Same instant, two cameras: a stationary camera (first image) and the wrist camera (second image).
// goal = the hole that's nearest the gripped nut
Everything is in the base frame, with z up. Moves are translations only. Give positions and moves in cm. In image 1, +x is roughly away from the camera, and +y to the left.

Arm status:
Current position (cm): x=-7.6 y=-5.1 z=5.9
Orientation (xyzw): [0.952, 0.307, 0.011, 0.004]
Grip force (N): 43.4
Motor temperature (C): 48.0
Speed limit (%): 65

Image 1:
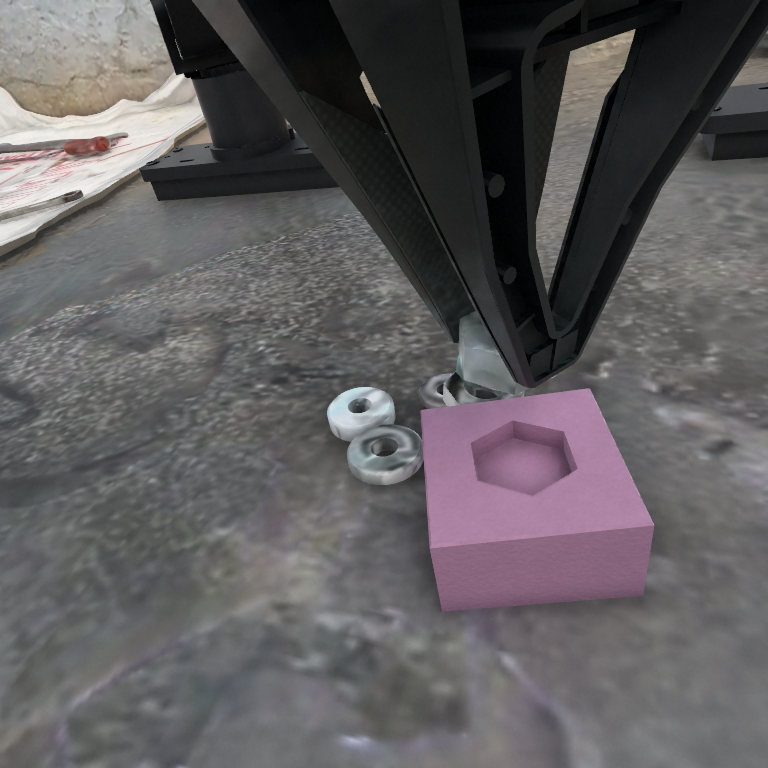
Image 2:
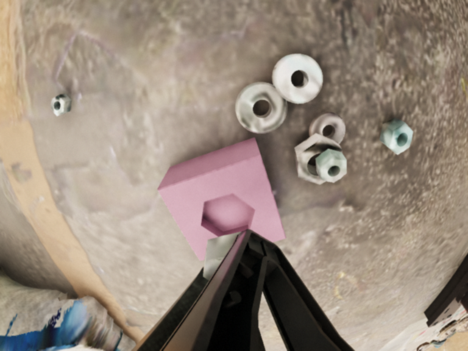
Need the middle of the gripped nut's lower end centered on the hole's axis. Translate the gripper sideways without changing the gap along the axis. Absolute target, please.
x=-7.9 y=-5.3 z=5.9
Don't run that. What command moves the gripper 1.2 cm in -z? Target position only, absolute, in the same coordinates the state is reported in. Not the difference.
x=-7.6 y=-5.1 z=4.7
